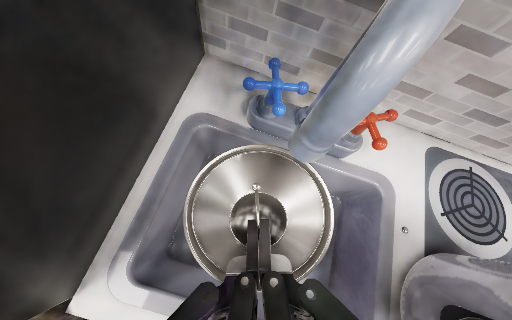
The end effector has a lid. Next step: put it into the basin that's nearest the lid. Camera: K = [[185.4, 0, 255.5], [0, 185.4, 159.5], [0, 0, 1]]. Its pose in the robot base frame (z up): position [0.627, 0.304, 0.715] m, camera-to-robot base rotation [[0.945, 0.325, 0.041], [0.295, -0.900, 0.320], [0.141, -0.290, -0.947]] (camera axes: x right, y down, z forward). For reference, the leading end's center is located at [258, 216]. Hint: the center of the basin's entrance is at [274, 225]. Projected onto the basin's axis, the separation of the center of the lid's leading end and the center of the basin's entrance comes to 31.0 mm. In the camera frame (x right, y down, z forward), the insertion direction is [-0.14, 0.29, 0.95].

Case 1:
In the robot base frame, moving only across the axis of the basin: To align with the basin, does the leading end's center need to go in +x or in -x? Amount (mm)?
+x, 22.9 mm

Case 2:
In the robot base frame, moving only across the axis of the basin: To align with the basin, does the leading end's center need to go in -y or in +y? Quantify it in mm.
-y, 1.8 mm

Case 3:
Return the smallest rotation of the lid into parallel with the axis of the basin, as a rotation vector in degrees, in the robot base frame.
[-22, 2, 0]

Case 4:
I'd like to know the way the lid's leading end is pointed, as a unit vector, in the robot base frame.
[0.03, 0.37, -0.93]

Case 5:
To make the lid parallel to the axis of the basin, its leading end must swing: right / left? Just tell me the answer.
left

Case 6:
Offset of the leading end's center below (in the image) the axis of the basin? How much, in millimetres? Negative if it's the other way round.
-8.6

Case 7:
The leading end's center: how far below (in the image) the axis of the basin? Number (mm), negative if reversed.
-8.6

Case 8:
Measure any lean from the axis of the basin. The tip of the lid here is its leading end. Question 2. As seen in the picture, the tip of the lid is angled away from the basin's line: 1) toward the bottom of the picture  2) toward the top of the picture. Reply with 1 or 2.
2

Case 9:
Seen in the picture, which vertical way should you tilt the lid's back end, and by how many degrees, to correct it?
Up, 19.9°

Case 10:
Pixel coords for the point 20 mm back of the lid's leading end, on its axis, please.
[258, 226]

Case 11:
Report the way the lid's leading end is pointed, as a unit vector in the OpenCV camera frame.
[0.01, -0.05, 1.00]

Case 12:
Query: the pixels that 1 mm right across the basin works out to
1.0

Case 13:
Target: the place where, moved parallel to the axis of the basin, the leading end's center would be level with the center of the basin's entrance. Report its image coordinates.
[253, 216]

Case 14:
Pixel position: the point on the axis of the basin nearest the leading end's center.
[283, 227]
